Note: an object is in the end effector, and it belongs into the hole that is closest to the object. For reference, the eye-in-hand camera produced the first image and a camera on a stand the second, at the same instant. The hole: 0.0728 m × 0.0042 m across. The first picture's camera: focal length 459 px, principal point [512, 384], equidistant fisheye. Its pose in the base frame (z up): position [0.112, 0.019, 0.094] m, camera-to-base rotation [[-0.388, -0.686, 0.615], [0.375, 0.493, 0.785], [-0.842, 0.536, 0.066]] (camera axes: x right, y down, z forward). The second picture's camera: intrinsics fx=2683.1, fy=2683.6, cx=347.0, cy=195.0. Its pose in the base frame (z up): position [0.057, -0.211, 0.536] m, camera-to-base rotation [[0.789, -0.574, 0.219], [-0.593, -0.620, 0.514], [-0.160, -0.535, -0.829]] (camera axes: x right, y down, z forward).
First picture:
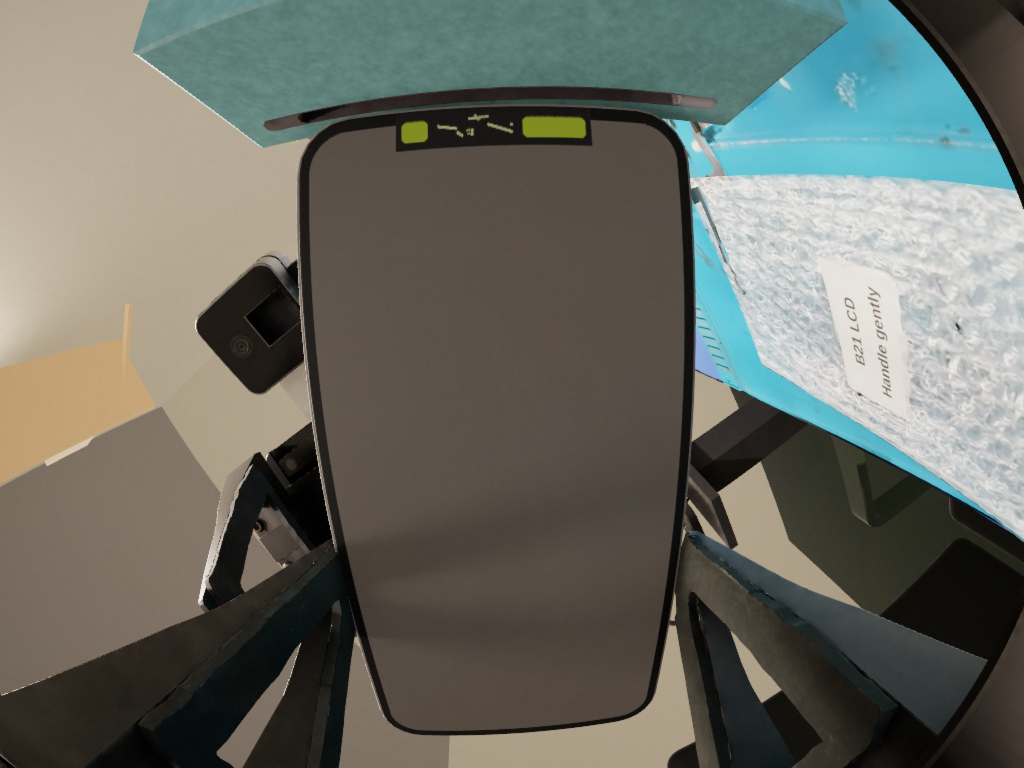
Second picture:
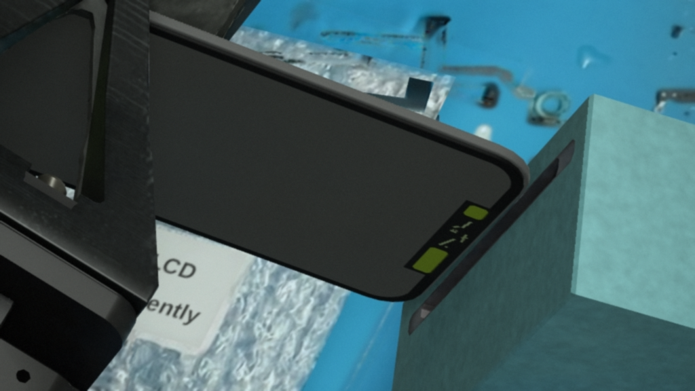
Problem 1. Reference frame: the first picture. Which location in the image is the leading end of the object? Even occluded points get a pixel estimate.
[492, 105]

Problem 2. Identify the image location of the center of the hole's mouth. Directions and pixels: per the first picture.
[490, 94]

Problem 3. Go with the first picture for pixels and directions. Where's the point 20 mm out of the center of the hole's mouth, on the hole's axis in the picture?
[495, 194]

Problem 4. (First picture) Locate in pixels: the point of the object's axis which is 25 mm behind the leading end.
[497, 238]

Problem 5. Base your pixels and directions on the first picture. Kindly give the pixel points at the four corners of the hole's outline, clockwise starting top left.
[294, 115], [686, 95], [678, 105], [302, 123]

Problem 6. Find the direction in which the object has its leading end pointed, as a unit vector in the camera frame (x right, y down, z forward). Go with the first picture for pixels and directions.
[-0.04, -0.98, -0.19]

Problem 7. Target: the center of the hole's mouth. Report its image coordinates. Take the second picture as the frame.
[485, 243]

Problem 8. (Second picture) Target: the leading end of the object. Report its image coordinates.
[473, 241]

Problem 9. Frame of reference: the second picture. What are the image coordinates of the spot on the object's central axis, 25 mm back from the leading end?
[361, 199]

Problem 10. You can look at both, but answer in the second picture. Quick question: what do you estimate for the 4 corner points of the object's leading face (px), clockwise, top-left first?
[537, 170], [534, 185], [415, 305], [418, 291]

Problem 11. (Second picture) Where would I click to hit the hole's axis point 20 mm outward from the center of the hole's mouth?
[394, 217]

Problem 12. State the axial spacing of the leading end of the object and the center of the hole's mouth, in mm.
2.6

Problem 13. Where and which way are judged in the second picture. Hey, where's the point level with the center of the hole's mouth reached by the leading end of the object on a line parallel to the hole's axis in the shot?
[485, 244]

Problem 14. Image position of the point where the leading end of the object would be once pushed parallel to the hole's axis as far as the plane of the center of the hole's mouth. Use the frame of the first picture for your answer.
[491, 93]

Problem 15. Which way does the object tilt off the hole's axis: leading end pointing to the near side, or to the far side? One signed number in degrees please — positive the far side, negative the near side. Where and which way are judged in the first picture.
-4

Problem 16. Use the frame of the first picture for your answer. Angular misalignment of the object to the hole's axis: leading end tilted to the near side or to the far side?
Near side

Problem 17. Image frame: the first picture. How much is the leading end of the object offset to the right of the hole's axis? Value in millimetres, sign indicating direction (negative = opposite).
0.3

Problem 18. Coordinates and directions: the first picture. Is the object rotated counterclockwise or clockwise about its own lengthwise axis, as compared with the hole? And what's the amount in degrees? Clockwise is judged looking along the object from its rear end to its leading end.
1° clockwise
